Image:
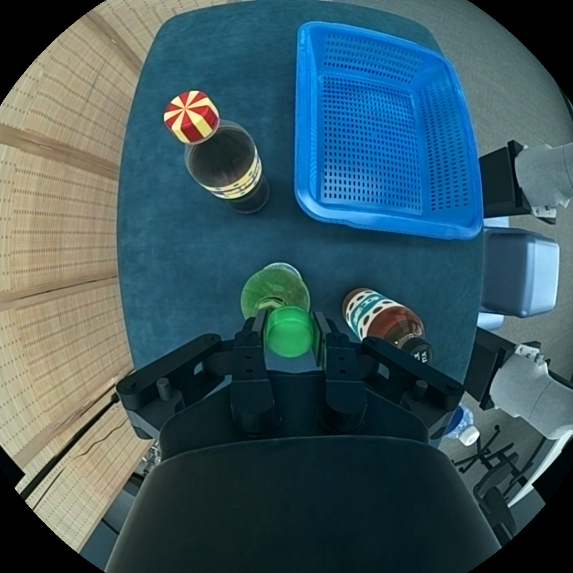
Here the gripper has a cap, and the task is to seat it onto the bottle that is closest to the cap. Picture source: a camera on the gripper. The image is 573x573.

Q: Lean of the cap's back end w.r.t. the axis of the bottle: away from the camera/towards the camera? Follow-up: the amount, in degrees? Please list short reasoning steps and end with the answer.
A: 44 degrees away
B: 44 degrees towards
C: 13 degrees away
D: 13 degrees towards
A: Leading end at [289, 324]
10 mm back along its center line: [289, 332]
If it were straight, that would be at [289, 329]
The difference has a component of 3.4 px away from the camera
At about 1.46 px/mm, that's 3.4 / 1.46 = 2.3 mm
Its back end leans asin(2.3 / 10) = 13° that way, so its leading end points towards the camera
So: C

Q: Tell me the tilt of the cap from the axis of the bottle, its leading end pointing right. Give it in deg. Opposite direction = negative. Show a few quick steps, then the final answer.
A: Leading end at [289, 324]
10 mm back along its center line: [289, 332]
If it were straight, that would be at [289, 329]
The difference has a component of 0.6 px right
At about 1.56 px/mm, that's 0.6 / 1.56 = 0.4 mm
Its back end leans asin(0.4 / 10) = 2° that way, so its leading end points left
So: -2

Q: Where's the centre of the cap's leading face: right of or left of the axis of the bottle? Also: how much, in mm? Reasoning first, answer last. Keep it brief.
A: Leading end at [289, 324], bottle at [269, 322]
Gap along the axis ≈ 4.9 mm
Pushed straight on, it lands at [289, 322]
Its miss has a component of 19.8 px right
Scale that way ≈ 1.43 px/mm
Offset = 19.8 / 1.43 = 13.8 mm
So: Right, 13.8 mm

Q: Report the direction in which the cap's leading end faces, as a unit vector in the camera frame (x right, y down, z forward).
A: [0.00, -0.38, 0.93]

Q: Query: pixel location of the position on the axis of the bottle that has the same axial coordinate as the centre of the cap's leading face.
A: [269, 324]
